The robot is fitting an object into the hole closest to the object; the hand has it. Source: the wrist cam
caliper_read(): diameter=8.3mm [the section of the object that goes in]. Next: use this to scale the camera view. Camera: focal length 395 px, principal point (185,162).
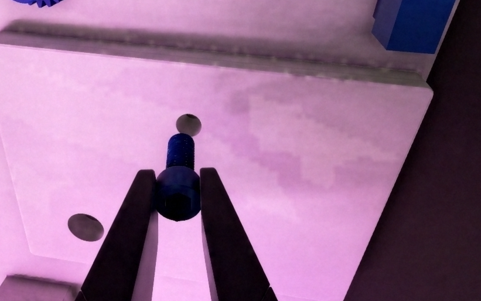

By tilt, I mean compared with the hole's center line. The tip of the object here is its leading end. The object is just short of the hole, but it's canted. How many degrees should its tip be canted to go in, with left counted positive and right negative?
-7°

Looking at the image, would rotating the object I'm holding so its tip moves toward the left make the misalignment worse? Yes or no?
Yes

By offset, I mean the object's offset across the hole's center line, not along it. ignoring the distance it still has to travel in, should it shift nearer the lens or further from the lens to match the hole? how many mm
further from the lens, 3 mm

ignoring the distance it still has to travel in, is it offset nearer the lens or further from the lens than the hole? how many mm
nearer the lens, 3 mm
